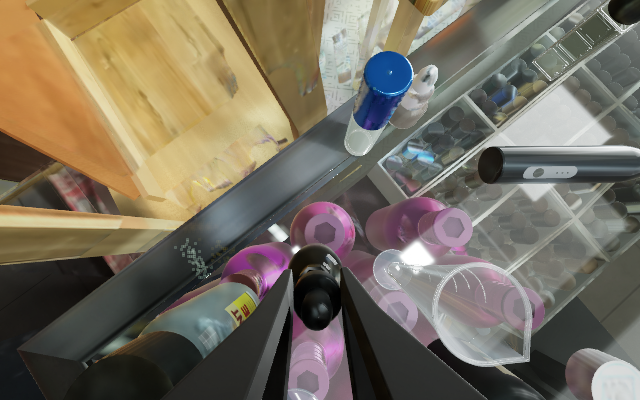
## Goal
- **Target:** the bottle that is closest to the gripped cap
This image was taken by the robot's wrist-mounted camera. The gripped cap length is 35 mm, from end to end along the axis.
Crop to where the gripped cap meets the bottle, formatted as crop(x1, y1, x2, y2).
crop(280, 250, 380, 350)
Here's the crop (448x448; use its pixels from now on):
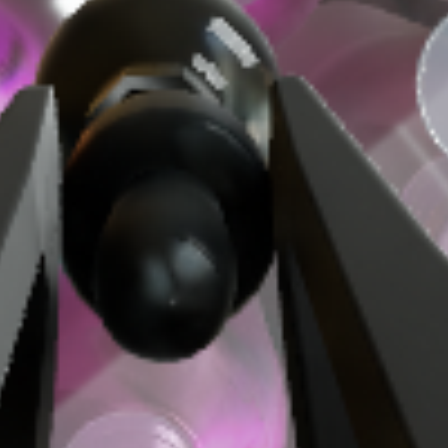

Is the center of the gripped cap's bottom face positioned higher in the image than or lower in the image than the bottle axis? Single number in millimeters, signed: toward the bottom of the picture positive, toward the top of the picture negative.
+3

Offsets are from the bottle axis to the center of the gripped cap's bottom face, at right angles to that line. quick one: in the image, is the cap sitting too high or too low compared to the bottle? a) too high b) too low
b
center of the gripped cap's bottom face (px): [167, 192]
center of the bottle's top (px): [154, 147]
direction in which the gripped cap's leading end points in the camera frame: [0.00, 0.13, 0.99]
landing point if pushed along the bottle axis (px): [167, 175]
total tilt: 0 deg
